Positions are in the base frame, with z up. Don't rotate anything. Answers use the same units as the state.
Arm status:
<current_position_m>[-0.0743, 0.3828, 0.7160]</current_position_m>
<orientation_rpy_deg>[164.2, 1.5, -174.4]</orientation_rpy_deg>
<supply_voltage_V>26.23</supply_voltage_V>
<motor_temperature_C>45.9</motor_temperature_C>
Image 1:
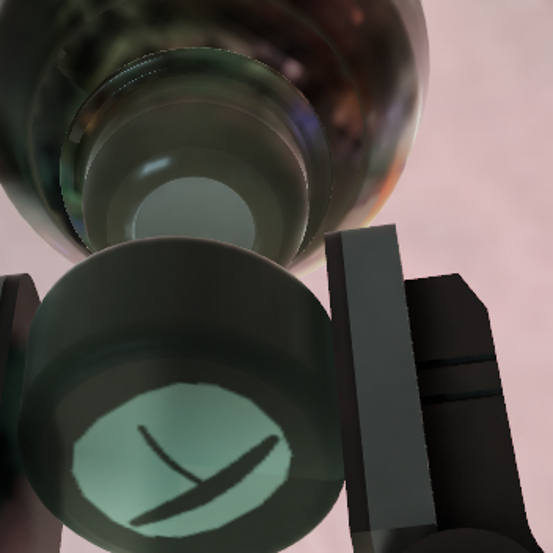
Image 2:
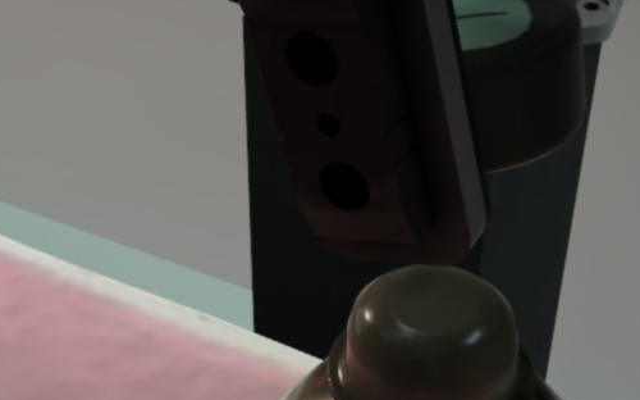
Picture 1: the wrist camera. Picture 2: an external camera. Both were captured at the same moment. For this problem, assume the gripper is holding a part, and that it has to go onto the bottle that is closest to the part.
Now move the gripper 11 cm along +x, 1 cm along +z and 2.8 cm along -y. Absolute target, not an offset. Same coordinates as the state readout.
[0.0357, 0.3548, 0.7260]

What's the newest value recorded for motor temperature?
45.9 C
